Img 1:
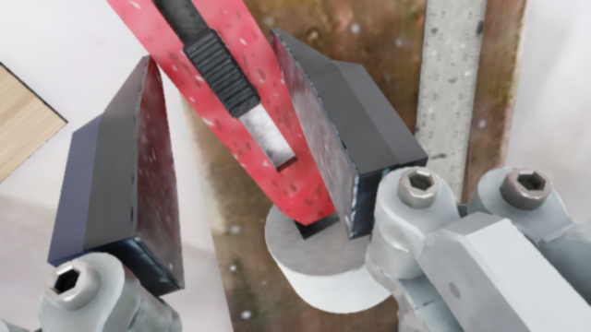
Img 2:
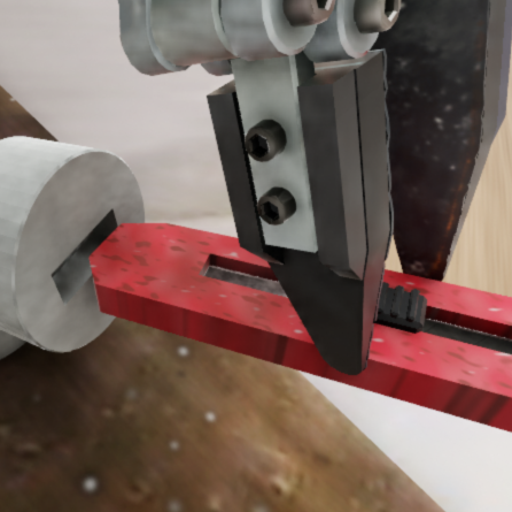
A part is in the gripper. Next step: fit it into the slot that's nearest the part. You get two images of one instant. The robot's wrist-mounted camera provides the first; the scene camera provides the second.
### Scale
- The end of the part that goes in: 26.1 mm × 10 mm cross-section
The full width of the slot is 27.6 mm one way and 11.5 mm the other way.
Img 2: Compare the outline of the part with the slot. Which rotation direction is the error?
Clockwise

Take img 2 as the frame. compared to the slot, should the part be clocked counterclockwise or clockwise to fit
counterclockwise

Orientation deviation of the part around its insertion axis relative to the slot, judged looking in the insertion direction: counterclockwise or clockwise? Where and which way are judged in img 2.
clockwise

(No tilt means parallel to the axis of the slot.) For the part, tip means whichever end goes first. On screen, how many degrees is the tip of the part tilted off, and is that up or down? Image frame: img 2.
2°, down

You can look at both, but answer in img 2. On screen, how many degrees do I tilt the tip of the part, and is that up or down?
2°, up

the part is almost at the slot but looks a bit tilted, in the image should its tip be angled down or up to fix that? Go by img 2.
its tip should be angled up.

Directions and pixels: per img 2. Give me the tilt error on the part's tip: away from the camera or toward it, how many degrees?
Toward the camera, 10°
